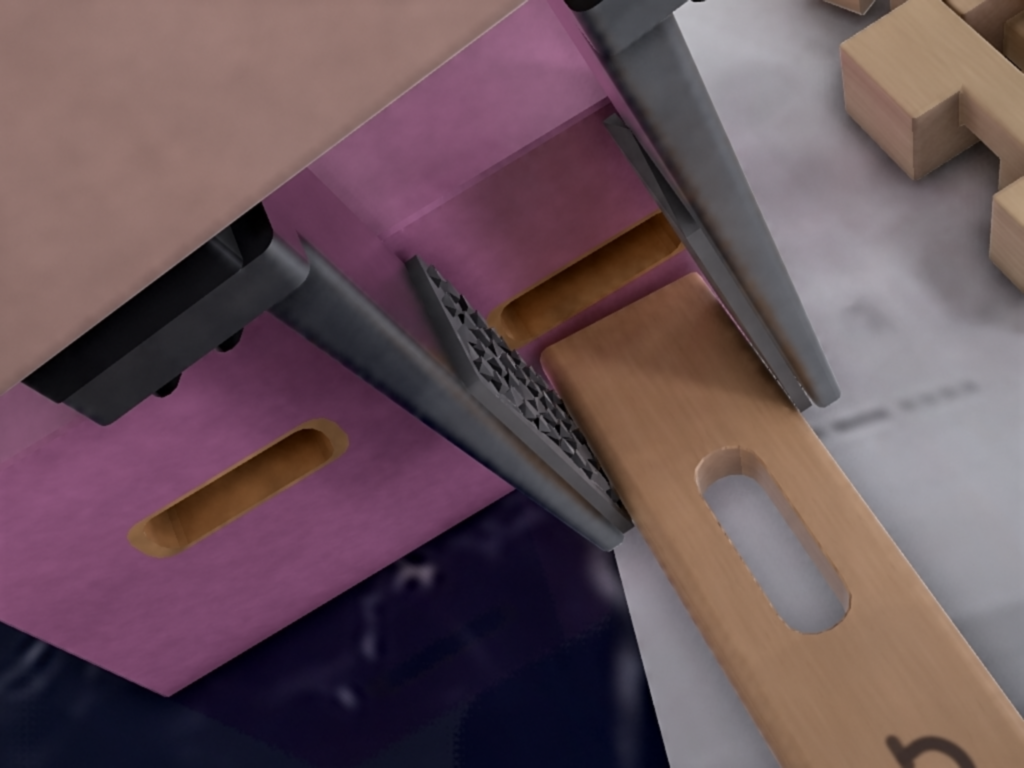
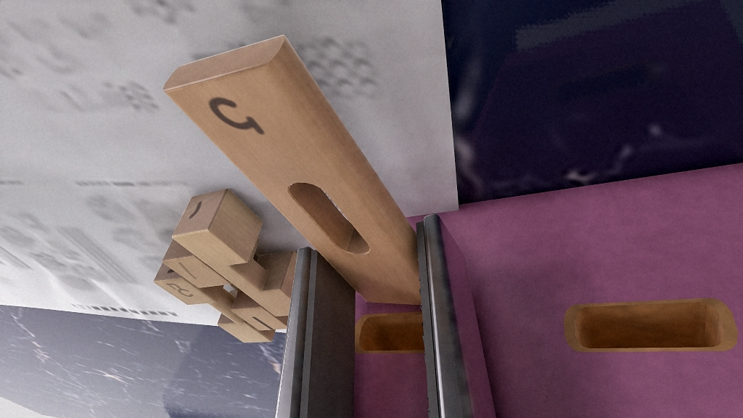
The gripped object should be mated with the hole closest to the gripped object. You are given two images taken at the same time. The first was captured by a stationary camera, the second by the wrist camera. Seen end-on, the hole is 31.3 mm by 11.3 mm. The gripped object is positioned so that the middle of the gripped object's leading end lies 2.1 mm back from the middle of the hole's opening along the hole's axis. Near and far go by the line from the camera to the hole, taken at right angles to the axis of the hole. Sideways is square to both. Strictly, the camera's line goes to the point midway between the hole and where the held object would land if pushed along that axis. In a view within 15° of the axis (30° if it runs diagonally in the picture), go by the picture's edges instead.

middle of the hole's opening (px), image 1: (592, 277)
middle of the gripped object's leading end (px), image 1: (622, 323)
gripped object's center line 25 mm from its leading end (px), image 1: (699, 441)
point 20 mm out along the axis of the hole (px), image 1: (656, 373)
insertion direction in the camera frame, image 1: [-0.43, -0.74, 0.52]
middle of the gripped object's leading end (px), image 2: (405, 291)
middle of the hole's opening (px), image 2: (405, 332)
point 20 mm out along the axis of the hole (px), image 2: (377, 300)
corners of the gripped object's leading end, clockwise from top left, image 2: (369, 277), (452, 279), (446, 307), (362, 302)
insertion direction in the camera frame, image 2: [0.43, 0.60, 0.67]
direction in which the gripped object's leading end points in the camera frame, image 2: [0.43, 0.59, 0.69]
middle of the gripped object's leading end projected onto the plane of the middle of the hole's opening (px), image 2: (408, 294)
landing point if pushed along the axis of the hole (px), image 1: (615, 314)
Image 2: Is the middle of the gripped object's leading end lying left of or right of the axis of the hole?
right
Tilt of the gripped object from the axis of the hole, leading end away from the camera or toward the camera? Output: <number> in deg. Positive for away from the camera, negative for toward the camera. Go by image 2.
1
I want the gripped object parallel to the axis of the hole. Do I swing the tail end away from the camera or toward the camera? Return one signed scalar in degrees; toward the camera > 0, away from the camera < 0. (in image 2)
-1
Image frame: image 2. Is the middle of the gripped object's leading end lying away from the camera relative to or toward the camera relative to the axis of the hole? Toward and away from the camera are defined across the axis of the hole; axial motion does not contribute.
away
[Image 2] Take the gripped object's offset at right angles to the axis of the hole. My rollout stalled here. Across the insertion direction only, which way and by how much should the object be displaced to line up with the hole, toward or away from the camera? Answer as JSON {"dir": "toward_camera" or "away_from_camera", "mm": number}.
{"dir": "toward_camera", "mm": 9.9}
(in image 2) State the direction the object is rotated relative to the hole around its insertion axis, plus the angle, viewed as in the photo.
clockwise, 6°
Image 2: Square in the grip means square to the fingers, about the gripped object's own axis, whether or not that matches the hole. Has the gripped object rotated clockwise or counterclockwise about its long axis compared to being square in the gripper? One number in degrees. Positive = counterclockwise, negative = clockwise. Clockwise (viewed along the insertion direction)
-14
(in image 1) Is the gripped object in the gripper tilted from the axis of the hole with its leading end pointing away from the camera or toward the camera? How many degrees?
1 degree away
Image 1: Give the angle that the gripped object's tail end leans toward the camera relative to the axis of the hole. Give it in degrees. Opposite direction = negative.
1
